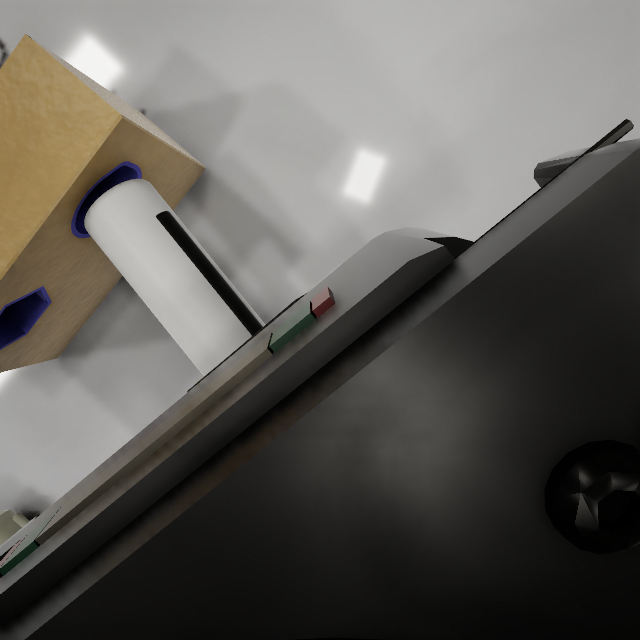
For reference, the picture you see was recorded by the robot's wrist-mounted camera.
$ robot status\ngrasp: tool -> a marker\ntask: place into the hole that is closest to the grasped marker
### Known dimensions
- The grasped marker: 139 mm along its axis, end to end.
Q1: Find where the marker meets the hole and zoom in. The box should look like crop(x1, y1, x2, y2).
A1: crop(60, 120, 360, 420)
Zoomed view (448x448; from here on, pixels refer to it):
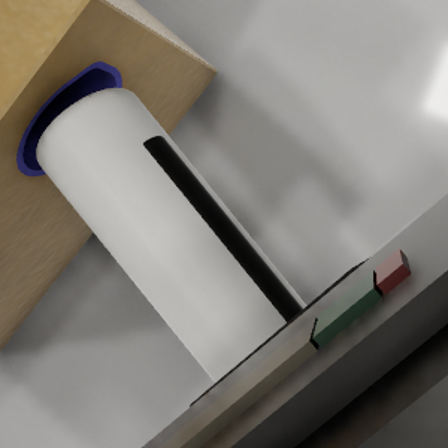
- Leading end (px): [81, 122]
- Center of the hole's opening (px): [72, 119]
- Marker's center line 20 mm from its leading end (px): [168, 228]
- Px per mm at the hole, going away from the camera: 2.9
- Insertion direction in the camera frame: [-0.76, -0.65, 0.03]
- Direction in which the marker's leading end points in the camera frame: [-0.63, -0.77, 0.03]
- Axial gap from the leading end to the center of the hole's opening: 2.8 mm
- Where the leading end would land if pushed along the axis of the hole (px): [67, 109]
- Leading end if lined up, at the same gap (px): [86, 131]
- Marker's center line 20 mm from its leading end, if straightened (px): [186, 211]
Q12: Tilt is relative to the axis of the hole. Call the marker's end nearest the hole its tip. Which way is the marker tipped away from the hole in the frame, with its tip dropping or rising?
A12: rising
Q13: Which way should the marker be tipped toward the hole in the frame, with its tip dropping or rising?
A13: dropping
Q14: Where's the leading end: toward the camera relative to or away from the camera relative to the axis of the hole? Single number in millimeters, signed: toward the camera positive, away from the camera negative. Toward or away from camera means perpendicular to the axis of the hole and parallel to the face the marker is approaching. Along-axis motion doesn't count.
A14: 3.5
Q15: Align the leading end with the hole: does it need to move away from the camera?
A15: Yes
